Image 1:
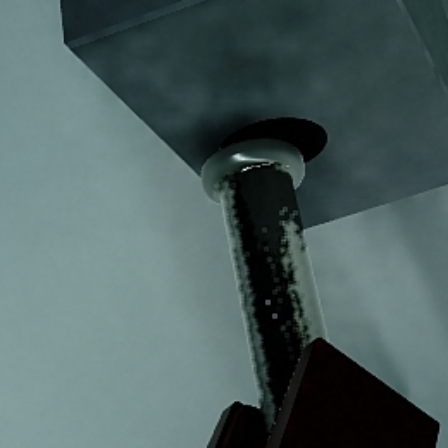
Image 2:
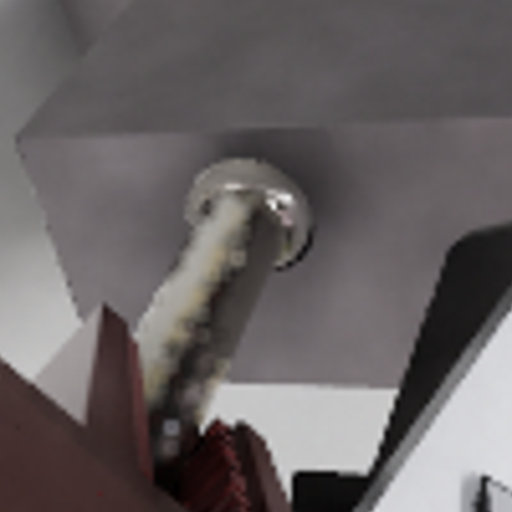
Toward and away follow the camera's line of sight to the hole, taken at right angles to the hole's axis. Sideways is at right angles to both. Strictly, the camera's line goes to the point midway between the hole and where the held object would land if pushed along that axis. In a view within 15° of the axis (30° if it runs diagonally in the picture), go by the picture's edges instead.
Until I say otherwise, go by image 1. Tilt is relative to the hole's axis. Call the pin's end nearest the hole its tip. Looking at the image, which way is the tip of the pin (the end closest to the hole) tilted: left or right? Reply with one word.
left

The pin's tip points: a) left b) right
a

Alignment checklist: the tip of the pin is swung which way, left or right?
left

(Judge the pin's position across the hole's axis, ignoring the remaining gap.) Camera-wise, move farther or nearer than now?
Farther

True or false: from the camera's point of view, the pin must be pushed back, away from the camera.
True

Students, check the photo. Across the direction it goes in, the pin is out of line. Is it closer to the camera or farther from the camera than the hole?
Closer

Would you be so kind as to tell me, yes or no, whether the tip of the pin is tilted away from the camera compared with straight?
Yes

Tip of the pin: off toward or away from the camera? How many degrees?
Away, 3°

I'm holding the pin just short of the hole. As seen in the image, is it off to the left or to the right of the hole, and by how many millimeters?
To the left, 4.0 mm

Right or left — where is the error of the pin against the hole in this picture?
Left

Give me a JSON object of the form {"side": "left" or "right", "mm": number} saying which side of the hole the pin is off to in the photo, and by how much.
{"side": "left", "mm": 4.0}
